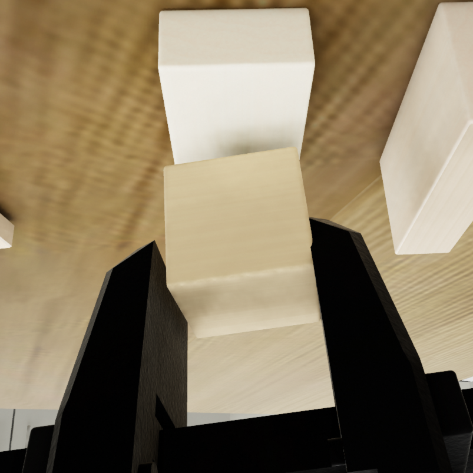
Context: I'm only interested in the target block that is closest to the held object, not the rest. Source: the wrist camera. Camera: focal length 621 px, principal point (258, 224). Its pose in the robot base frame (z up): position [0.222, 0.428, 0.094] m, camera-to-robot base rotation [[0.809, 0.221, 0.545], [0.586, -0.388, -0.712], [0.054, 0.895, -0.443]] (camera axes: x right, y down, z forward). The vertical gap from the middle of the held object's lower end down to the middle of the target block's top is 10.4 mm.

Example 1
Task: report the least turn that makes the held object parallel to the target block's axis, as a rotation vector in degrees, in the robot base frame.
[5, 1, 0]
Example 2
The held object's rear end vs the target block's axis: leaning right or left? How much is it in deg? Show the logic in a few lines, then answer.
Leading end at (239, 191)
20 mm back along its center line: (247, 271)
If it were straight, that would be at (242, 274)
The difference has a component of 4.3 px right
At about 4.77 px/mm, that's 4.3 / 4.77 = 0.9 mm
Its rear end leans asin(0.9 / 20) = 3° that way, so its leading end points left
So: right, 3 deg
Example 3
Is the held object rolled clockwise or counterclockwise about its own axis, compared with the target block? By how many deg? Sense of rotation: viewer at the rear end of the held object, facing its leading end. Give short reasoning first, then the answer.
Across its leading end, its midline runs from (177, 201) to (300, 182)
Matched to the target block, that would run from (176, 196) to (300, 187)
So it's rolled about 8° counterclockwise
So: counterclockwise, 8 deg
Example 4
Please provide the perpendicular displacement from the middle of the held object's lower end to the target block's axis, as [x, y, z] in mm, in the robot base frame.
[0.1, 0.0, 0.0]
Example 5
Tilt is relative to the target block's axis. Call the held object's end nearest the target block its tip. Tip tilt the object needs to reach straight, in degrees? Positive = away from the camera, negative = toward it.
-5°
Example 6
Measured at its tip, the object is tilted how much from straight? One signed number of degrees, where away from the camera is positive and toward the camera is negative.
+5°
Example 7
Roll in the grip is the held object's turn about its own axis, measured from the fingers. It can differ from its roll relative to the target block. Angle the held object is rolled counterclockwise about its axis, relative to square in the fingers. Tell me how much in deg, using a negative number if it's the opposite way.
-1
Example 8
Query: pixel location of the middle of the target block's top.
(237, 153)
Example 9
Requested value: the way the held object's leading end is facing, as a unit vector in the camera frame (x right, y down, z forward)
[-0.10, -0.85, 0.51]
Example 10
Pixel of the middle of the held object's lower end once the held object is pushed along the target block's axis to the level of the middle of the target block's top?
(237, 153)
